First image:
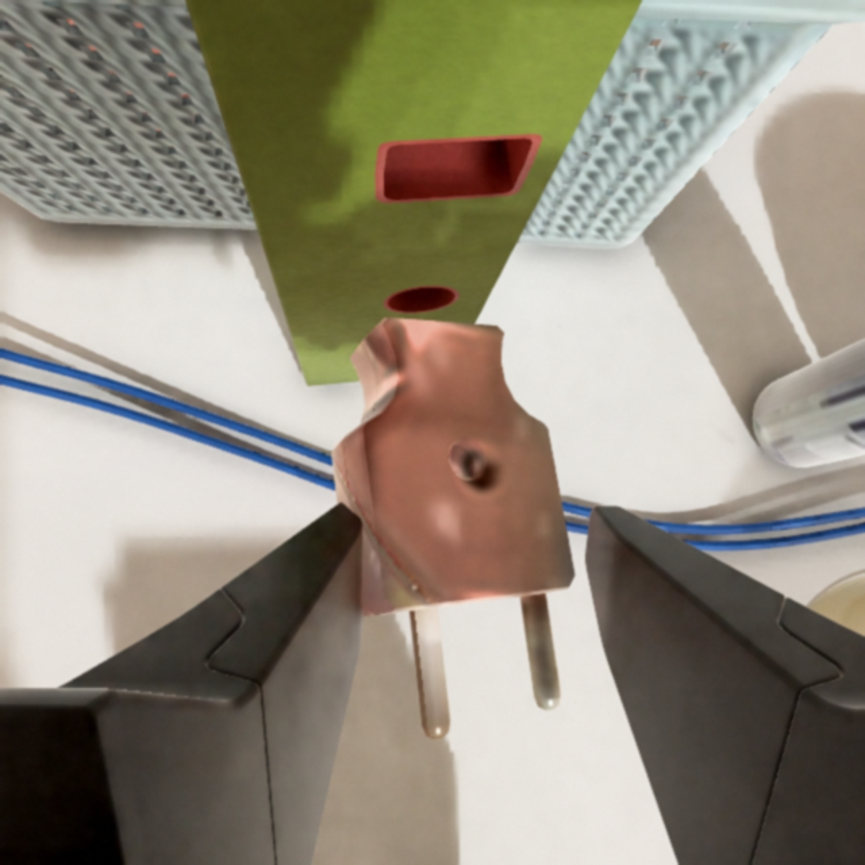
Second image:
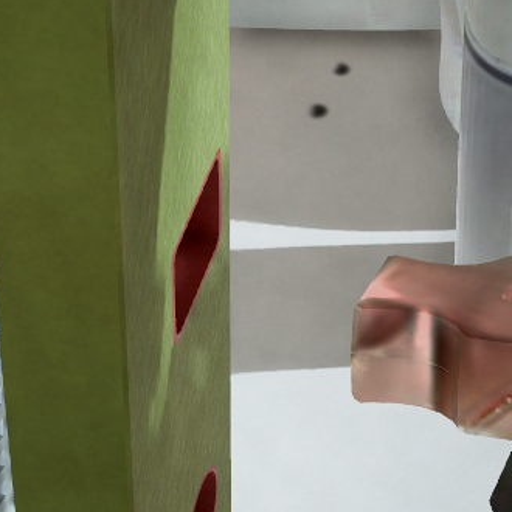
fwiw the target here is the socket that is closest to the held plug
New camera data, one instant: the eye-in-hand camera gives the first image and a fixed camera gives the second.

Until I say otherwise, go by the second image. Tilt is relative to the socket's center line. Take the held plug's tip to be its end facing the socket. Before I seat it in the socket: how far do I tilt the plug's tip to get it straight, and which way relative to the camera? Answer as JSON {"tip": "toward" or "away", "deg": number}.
{"tip": "toward", "deg": 5}
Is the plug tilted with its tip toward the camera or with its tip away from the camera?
It's tilted 5° with its tip away from the camera.
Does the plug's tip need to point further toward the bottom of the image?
No
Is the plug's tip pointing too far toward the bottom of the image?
Yes
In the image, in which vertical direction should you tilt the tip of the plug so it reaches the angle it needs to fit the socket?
Up
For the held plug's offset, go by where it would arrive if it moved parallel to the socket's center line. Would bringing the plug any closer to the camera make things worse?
Yes
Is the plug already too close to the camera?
Yes
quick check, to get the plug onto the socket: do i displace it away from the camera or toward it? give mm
away from the camera, 4.8 mm
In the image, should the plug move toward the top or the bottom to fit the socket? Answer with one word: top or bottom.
top
